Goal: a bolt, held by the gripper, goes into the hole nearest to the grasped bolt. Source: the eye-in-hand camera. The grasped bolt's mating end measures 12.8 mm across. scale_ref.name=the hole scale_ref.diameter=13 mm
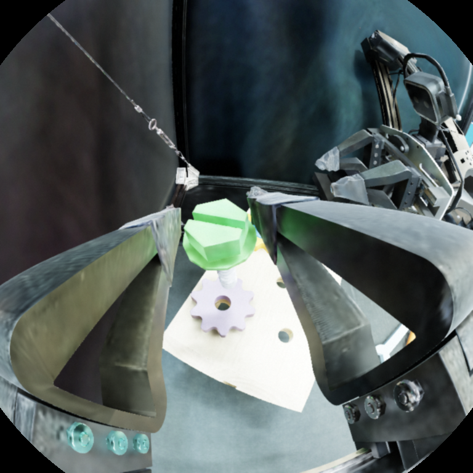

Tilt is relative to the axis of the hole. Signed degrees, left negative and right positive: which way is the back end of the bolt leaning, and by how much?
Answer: -7°

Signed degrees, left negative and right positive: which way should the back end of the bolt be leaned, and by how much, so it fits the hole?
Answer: +7°

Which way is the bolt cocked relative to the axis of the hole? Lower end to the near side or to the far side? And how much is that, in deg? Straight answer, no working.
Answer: Far side, 3 degrees

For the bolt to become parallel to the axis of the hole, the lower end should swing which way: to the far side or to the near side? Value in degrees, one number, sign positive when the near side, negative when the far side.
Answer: 3

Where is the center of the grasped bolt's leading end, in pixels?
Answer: [228, 281]

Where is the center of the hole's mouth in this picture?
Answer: [222, 302]

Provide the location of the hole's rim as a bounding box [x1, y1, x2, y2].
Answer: [214, 295, 230, 310]

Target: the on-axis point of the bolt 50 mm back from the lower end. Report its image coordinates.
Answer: [218, 235]

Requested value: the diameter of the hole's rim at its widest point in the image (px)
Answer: 17 px

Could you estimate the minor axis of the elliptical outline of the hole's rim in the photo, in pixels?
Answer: 15 px

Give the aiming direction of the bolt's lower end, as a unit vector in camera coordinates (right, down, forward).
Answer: [0.06, 0.60, 0.80]

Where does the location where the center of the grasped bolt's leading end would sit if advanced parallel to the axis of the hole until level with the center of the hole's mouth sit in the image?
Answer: [227, 301]
